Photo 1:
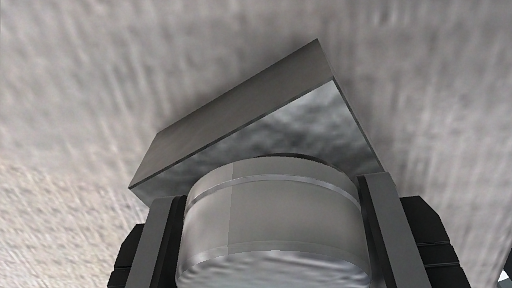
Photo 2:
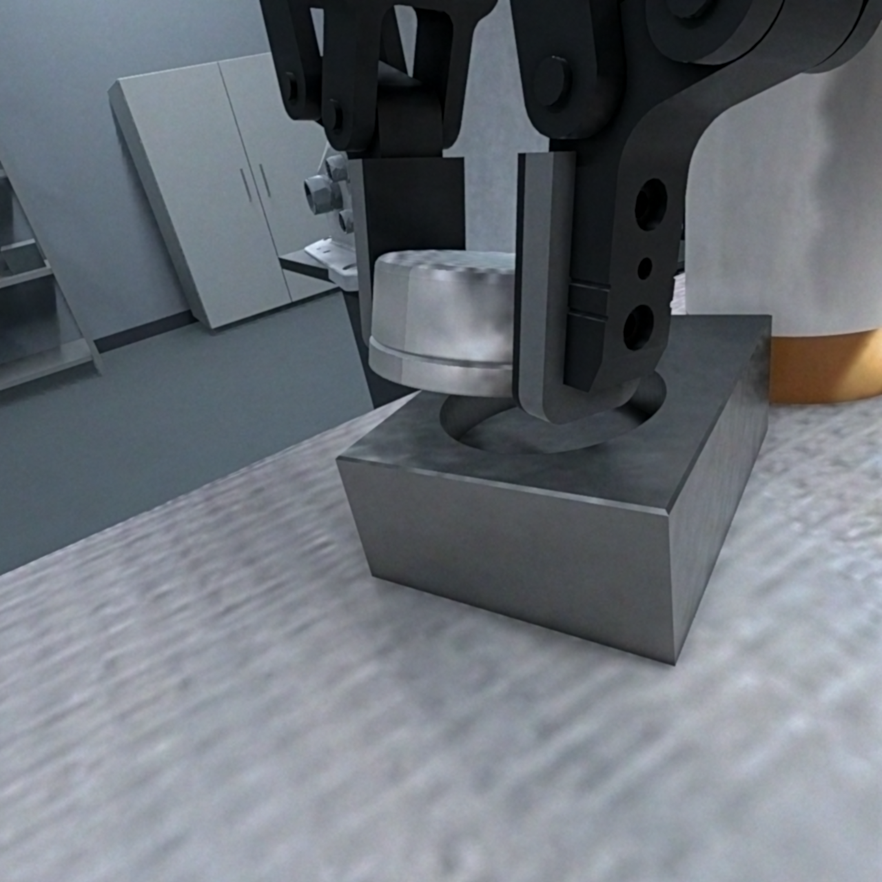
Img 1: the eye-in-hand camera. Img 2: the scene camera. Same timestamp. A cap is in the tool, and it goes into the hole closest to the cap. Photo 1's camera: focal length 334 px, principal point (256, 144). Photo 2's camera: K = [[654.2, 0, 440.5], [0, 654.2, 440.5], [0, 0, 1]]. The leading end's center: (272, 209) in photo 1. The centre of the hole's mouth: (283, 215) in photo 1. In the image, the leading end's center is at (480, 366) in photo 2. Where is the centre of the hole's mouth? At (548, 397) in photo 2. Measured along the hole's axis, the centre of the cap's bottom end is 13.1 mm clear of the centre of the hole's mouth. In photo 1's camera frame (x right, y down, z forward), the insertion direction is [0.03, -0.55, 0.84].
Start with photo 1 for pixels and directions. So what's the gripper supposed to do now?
Tilt the cap's back end 16° toward the viewer, pivoting on its leading end. Move the cap 2.7 mm to the right and 15.5 mm away from the viewer. Then guide it straight in.
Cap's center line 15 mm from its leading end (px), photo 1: (274, 272)
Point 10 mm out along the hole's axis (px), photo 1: (284, 242)
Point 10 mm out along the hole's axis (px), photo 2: (542, 351)
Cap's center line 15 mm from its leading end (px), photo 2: (485, 282)
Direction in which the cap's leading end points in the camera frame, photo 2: [-0.04, 0.94, 0.34]
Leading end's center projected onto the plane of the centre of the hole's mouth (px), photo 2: (492, 429)
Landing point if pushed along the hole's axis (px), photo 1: (272, 175)
